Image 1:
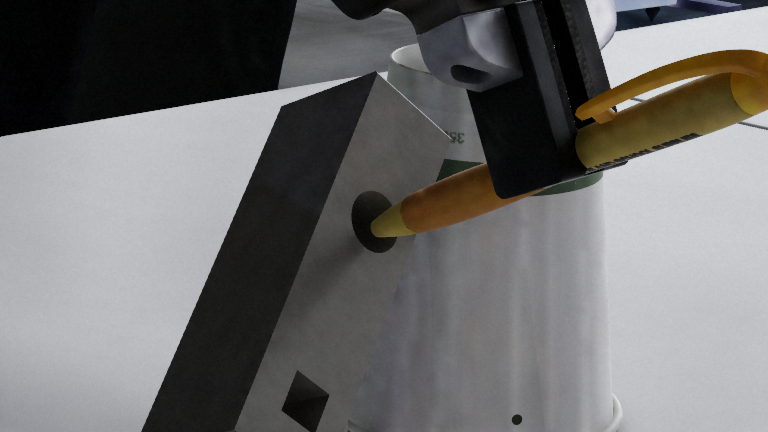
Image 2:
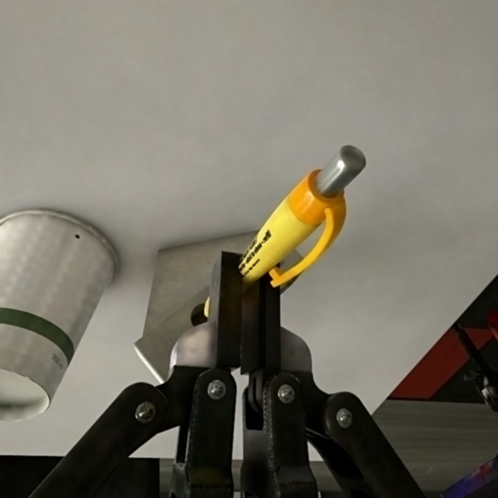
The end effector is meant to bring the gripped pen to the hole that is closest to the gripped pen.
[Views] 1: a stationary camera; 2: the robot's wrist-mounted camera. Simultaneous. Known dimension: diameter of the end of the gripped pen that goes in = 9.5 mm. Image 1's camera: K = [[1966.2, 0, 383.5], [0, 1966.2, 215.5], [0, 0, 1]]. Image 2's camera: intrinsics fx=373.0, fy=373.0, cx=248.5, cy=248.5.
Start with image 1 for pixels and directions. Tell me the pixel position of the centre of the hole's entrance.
(375, 221)
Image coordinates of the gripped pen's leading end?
(377, 228)
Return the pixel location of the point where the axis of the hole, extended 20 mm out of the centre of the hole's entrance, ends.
(434, 204)
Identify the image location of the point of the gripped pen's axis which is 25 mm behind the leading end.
(442, 204)
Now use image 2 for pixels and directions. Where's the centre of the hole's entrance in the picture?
(205, 317)
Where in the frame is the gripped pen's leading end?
(208, 313)
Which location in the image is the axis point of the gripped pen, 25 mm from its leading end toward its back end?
(219, 301)
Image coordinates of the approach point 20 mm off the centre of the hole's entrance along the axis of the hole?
(208, 306)
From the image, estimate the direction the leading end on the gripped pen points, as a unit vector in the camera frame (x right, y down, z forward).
[-0.29, 0.36, 0.89]
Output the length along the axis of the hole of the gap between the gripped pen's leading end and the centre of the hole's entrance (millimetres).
1.4
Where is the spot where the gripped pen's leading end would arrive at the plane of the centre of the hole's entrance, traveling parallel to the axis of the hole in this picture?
(208, 314)
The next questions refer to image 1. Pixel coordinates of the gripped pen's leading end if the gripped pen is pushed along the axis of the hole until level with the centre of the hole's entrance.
(373, 229)
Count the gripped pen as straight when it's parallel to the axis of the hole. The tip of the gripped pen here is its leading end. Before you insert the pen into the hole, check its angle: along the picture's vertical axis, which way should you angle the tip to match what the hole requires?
Up
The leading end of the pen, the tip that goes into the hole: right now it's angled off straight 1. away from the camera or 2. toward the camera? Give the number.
1
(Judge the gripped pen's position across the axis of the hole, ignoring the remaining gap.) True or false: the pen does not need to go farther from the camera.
False
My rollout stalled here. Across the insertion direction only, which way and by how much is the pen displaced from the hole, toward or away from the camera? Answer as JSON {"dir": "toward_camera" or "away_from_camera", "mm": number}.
{"dir": "toward_camera", "mm": 1.3}
